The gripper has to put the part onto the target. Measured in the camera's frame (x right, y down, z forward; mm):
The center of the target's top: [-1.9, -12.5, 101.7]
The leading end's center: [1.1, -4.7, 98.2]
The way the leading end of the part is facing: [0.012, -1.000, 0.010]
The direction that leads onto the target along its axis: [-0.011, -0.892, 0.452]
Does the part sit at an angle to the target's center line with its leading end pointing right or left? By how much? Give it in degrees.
Right, 1.3°
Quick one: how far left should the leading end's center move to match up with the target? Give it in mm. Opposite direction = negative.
3.0
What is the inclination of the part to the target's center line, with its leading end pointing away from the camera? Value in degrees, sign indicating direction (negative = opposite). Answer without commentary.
-26.3
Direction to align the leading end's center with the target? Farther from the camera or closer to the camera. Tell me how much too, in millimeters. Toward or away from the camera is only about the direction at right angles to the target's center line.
Closer, 0.4 mm
